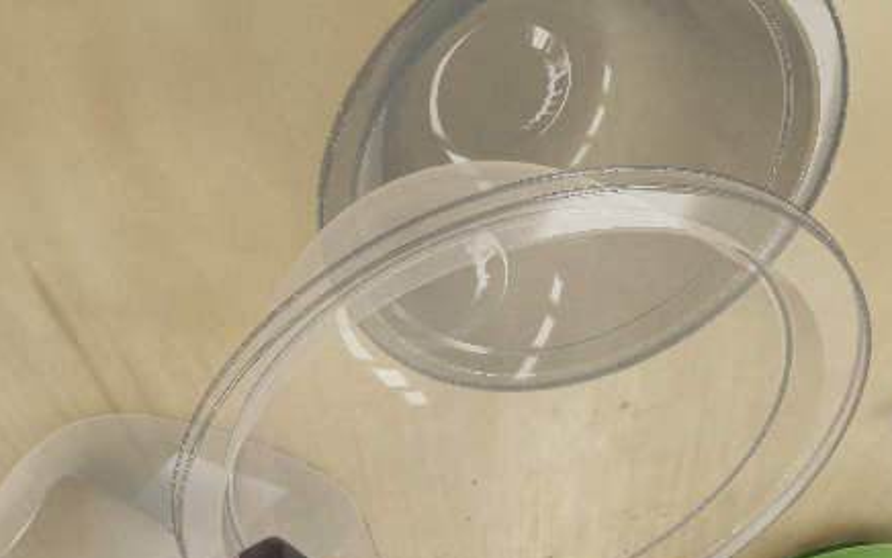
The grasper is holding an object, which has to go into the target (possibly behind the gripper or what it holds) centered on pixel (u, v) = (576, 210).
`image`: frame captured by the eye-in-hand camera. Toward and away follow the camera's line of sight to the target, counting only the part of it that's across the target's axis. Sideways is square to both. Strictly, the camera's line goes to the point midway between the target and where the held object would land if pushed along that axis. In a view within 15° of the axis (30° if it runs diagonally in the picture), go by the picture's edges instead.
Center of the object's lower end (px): (428,290)
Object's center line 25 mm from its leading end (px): (467,372)
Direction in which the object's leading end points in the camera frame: [-0.19, -0.68, 0.71]
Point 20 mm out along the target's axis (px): (614,274)
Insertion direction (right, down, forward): [-0.11, -0.72, 0.68]
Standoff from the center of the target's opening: 4.2 mm
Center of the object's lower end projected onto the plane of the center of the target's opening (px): (425,277)
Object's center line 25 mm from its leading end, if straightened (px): (454,379)
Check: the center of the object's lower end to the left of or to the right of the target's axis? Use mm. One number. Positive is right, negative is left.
-30.8
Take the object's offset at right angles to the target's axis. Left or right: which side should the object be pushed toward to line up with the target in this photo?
right
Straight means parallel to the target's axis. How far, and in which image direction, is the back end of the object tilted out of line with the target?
5° to the right
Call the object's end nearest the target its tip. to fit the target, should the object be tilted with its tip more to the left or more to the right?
right
